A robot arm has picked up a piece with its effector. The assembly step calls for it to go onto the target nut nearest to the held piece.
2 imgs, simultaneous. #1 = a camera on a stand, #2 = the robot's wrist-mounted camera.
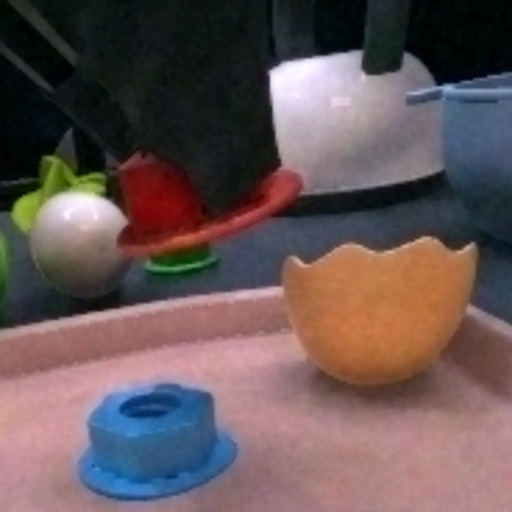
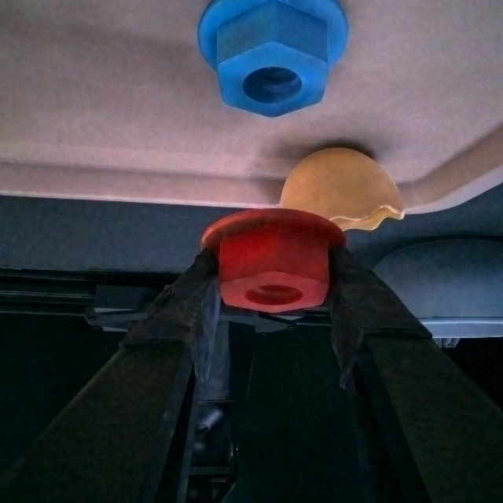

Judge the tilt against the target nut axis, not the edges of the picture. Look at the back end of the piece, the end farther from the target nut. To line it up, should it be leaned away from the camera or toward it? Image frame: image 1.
Away

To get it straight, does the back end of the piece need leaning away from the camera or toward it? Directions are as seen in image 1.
Away from the camera

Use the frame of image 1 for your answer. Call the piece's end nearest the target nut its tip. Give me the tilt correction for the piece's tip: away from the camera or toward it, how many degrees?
Toward the camera, 3°

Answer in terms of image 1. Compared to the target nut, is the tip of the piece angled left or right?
Right.

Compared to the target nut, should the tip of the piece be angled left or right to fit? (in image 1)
Left.

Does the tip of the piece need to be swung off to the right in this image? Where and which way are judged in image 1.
No.

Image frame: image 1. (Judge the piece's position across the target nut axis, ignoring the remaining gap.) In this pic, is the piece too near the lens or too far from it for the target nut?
Too far

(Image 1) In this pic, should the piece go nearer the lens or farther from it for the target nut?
Nearer

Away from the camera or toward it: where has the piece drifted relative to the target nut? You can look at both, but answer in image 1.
Away from it

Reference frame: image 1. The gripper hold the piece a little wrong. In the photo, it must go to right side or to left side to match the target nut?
Left side
